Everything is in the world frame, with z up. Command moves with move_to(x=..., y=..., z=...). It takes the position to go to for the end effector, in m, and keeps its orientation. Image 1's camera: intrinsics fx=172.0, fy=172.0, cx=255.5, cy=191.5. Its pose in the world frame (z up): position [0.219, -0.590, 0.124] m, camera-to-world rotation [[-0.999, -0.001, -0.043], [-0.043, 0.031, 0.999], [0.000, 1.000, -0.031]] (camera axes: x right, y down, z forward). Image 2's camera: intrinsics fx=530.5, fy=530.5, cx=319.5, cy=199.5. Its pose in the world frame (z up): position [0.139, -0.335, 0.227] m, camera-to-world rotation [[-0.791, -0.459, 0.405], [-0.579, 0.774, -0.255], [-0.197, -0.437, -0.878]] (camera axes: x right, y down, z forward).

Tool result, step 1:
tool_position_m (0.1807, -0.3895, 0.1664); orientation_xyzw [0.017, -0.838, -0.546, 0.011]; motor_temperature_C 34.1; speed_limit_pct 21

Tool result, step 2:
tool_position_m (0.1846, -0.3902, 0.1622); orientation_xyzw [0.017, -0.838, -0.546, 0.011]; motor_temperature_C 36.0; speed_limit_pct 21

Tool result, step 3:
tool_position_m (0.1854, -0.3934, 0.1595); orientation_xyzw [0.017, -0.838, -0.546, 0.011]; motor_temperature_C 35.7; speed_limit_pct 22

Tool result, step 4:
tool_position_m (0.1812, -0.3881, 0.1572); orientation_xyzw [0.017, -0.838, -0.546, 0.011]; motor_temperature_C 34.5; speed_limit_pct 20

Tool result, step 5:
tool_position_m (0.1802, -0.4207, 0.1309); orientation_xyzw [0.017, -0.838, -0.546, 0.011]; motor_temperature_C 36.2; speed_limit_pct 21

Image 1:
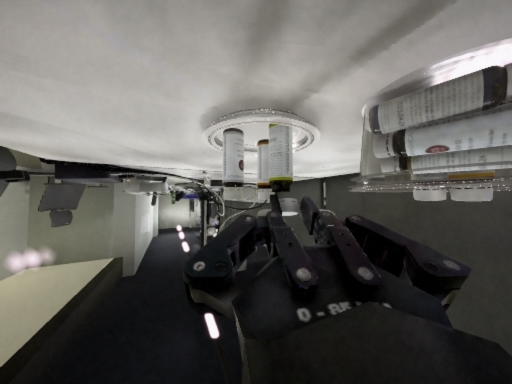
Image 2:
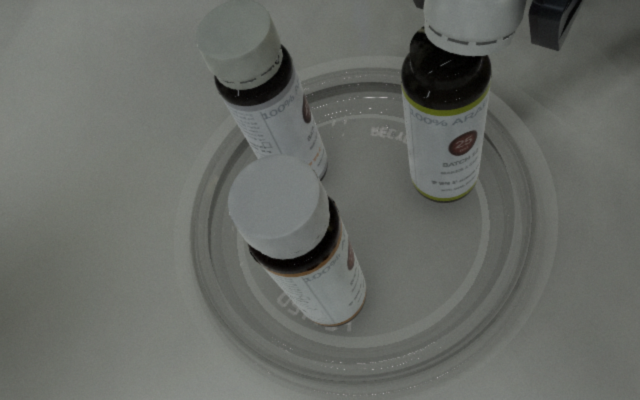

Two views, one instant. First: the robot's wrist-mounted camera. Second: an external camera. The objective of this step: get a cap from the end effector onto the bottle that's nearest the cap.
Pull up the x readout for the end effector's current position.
0.1802
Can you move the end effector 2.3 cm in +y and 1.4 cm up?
move_to(x=0.1802, y=-0.3977, z=0.1449)
